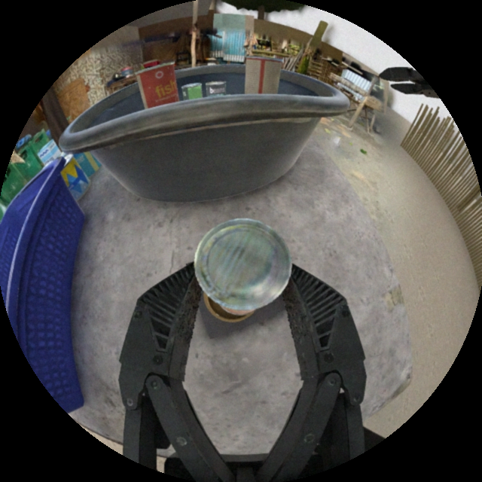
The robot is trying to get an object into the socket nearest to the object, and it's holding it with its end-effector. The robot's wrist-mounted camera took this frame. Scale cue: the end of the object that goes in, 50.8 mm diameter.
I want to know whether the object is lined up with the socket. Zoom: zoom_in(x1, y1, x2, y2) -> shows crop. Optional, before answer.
zoom_in(180, 220, 290, 330)
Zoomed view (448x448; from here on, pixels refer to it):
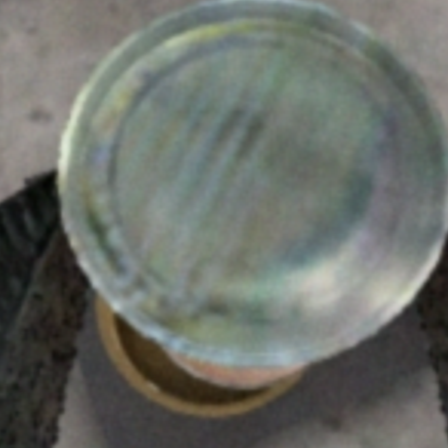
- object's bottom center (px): (246, 286)
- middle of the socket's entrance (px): (211, 300)
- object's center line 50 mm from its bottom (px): (251, 236)
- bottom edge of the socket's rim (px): (210, 405)
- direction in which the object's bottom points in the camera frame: [-0.02, 0.45, 0.89]

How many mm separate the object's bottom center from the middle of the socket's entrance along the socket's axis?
Hard to tell when looking along the axis: about 0 to 6 mm. A look from the side would settle it.
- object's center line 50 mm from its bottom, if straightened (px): (252, 235)
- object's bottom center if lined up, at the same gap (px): (211, 300)
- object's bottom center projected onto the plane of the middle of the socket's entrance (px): (246, 286)

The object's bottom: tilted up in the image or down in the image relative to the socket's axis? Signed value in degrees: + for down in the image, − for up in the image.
0

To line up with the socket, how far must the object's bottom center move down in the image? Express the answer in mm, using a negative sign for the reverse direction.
3.7

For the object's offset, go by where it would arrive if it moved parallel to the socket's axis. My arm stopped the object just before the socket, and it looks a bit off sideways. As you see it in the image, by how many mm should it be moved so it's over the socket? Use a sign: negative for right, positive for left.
+8.4 mm

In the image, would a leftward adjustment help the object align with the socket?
Yes
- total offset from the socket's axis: 9.2 mm
